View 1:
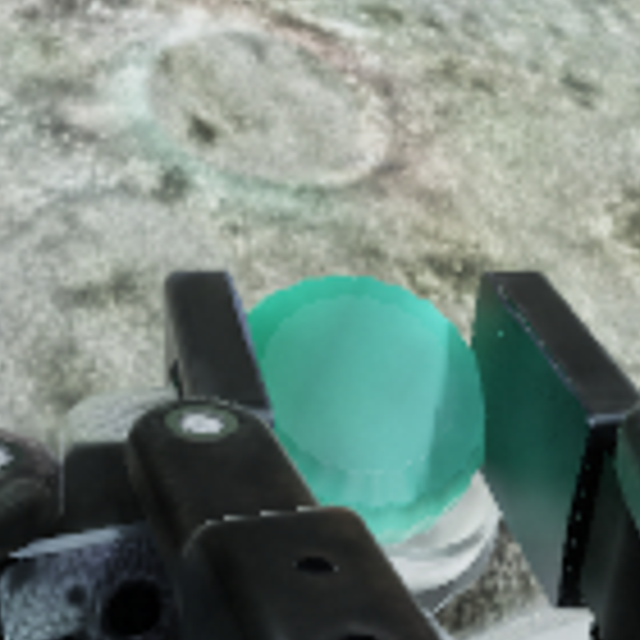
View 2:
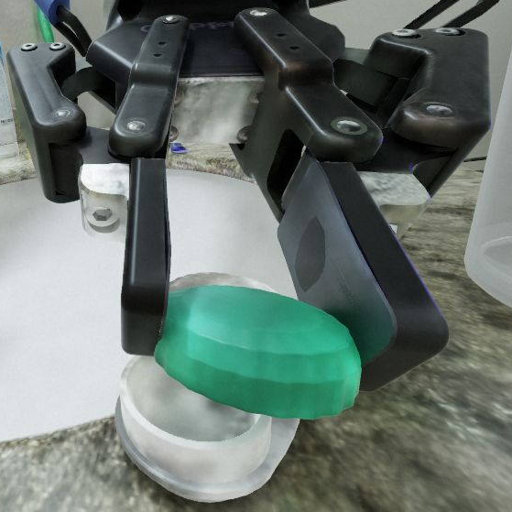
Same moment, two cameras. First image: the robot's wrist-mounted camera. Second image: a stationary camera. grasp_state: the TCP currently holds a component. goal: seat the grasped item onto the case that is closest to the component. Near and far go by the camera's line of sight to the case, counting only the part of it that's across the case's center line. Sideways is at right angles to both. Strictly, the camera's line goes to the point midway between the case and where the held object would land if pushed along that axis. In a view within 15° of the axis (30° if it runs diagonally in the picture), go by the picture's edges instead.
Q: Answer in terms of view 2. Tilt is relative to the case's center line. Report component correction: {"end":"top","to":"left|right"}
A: {"end":"top","to":"left"}

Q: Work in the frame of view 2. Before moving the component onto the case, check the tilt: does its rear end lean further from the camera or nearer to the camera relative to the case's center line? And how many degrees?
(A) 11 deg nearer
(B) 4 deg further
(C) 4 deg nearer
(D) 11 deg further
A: D

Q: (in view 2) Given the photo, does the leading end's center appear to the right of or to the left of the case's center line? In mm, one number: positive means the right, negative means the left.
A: 8.7

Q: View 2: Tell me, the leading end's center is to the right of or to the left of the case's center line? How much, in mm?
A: 8.7 mm right

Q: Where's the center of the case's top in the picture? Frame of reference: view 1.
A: (397, 462)

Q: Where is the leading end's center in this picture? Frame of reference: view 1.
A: (340, 421)

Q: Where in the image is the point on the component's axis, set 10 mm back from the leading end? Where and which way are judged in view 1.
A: (358, 382)

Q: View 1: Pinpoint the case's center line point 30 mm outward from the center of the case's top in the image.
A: (481, 299)

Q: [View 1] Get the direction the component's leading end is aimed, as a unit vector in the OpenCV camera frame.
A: [-0.04, 0.48, 0.88]

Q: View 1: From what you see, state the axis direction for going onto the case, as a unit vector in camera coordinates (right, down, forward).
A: [-0.12, 0.62, 0.77]

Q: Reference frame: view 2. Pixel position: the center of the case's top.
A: (190, 385)

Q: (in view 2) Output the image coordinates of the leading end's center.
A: (241, 359)

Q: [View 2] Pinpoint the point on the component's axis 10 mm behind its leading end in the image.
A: (246, 306)

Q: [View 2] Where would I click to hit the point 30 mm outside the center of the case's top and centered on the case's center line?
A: (187, 240)

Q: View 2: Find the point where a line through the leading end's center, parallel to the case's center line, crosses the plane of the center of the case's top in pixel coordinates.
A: (240, 390)

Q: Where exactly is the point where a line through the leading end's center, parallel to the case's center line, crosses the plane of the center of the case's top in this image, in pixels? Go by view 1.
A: (325, 454)
